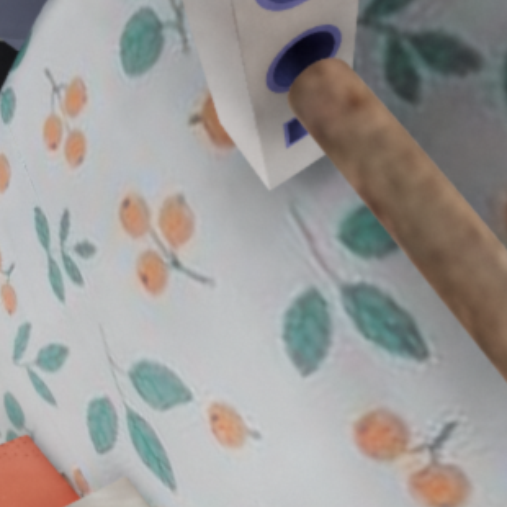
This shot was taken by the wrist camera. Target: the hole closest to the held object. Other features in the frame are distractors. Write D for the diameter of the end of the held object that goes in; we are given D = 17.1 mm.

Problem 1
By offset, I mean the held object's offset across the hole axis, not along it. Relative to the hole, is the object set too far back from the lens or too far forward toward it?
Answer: Too far forward toward the lens, 2 mm.
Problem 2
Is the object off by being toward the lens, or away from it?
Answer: Toward the lens, 2 mm.
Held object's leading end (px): [309, 75]
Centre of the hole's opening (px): [304, 59]
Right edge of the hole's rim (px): [333, 35]
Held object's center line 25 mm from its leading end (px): [374, 153]
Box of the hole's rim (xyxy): [273, 31, 334, 86]
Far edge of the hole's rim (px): [315, 72]
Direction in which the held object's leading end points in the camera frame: [-0.59, -0.75, 0.29]
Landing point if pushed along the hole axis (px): [297, 61]
